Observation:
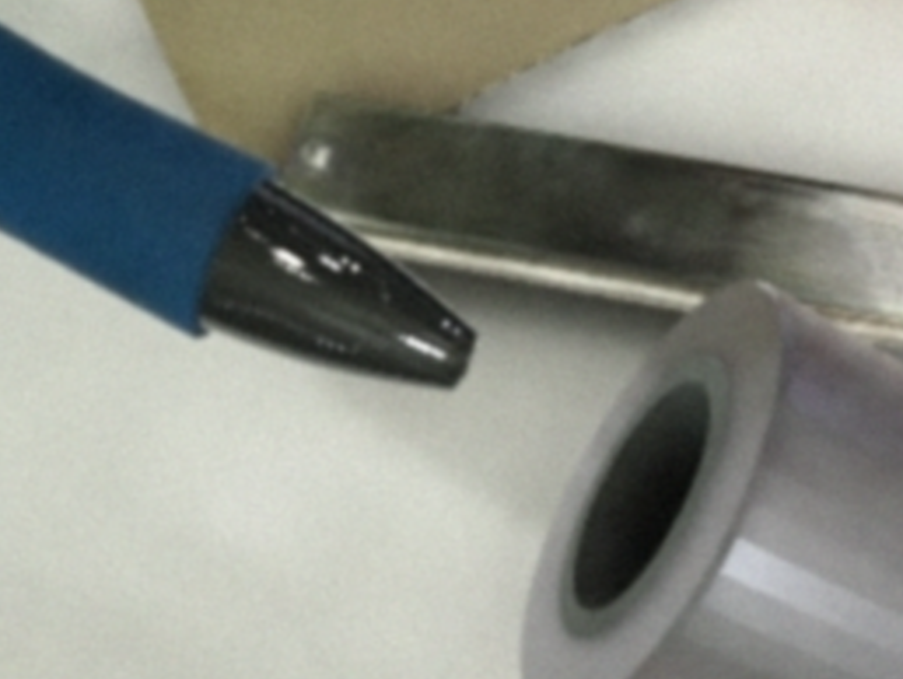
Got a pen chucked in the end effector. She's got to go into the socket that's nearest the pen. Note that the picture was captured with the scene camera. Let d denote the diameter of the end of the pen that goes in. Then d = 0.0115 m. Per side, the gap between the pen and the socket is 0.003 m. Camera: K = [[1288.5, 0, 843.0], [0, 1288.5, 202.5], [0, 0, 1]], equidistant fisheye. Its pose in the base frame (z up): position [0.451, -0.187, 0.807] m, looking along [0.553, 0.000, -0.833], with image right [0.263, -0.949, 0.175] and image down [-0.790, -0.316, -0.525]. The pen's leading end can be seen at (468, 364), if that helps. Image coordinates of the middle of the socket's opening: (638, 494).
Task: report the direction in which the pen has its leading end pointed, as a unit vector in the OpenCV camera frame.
[0.89, 0.42, 0.15]
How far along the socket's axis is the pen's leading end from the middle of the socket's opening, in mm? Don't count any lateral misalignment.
15.6 mm
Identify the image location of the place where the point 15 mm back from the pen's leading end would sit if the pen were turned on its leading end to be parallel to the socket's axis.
(246, 235)
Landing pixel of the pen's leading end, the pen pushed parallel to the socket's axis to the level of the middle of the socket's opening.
(688, 482)
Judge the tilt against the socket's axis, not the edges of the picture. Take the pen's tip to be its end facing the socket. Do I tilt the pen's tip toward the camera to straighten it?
No.
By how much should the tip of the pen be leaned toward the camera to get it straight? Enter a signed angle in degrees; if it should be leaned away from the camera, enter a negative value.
-13°
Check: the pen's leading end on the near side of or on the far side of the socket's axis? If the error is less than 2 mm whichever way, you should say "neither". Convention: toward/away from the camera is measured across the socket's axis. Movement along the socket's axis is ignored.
near side
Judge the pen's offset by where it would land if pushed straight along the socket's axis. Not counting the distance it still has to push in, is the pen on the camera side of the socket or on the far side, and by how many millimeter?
On the camera side, 7.5 mm.
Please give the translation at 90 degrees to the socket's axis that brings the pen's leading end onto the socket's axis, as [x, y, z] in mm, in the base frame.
[0.5, 3.2, -7.1]
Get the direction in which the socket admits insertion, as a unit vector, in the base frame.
[0.00, -0.91, -0.42]
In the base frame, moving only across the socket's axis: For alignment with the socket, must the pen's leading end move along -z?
yes
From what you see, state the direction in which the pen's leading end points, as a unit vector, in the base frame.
[-0.01, -0.98, -0.19]
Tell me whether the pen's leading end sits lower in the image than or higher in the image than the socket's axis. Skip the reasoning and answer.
higher
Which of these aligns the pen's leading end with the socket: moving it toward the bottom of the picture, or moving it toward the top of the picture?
down
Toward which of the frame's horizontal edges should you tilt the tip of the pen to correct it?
Toward the bottom edge
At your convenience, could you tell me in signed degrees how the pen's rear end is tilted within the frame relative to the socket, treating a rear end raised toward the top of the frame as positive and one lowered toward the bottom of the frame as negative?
-4°
